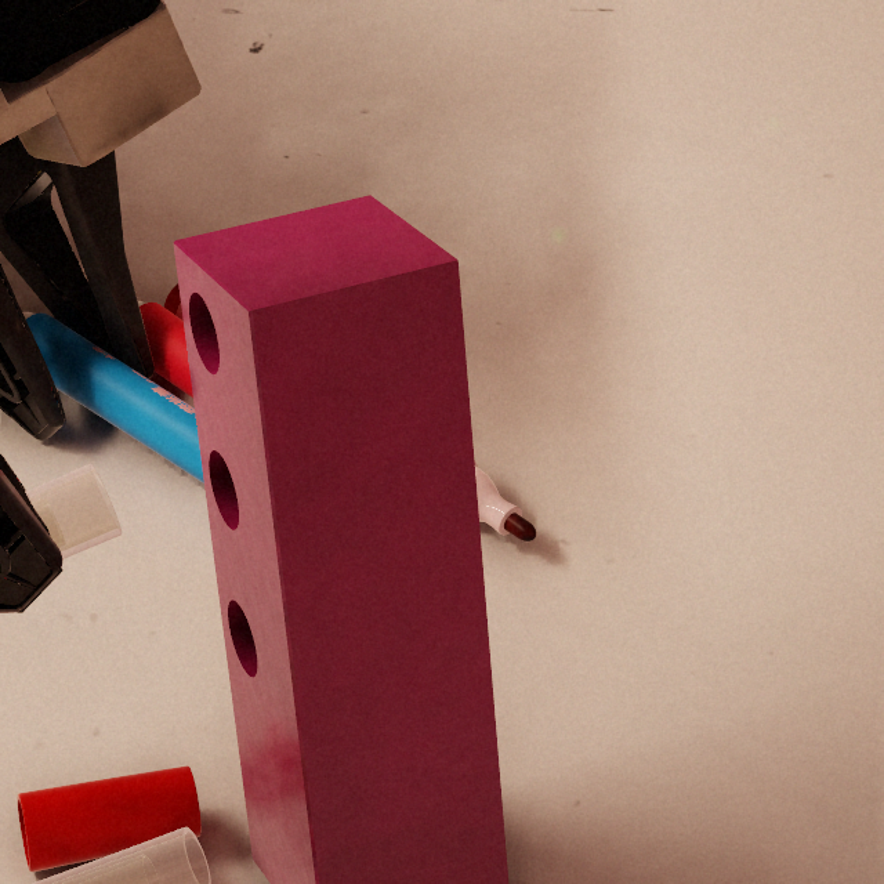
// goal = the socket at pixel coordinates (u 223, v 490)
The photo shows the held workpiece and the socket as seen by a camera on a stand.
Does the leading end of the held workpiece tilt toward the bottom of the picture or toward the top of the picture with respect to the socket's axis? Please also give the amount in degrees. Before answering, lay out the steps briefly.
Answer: Leading end at (106, 498)
10 mm back along its center line: (58, 519)
If it were straight, that would be at (57, 512)
The difference has a component of 7.7 px toward the bottom of the picture
At about 5.2 px/mm, that's 7.7 / 5.2 = 1.5 mm
Its back end leans asin(1.5 / 10) = 9° that way, so its leading end points toward the top of the picture
=> Up, 9°

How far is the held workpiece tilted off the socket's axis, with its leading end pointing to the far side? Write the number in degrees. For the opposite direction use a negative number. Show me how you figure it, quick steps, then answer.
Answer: Leading end at (106, 498)
10 mm back along its center line: (58, 519)
If it were straight, that would be at (57, 512)
The difference has a component of 1.6 px to the far side
At about 1.1 px/mm, that's 1.6 / 1.1 = 1.5 mm
Its back end leans asin(1.5 / 10) = 9° that way, so its leading end points to the near side
=> -9

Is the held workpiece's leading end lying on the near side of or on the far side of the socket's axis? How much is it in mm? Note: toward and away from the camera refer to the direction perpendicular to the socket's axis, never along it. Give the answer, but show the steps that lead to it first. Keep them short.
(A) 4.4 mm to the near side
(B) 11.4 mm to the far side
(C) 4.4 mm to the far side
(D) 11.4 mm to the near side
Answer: Leading end at (106, 498), socket at (223, 490)
Gap along the axis ≈ 26.3 mm
Pushed straight in, it lands at (233, 465)
Its miss has a component of 15.5 px to the near side
Scale that way ≈ 1.36 px/mm
Offset = 15.5 / 1.36 = 11.4 mm
=> D

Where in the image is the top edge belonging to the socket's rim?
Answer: (213, 450)

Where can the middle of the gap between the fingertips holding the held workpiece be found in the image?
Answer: (20, 554)

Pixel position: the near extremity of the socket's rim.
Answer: (234, 487)

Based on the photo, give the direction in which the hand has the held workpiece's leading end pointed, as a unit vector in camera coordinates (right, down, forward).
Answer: [0.90, -0.39, 0.20]

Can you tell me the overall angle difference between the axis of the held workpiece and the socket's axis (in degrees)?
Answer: 12°

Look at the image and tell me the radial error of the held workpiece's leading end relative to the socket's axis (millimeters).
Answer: 12.2 mm
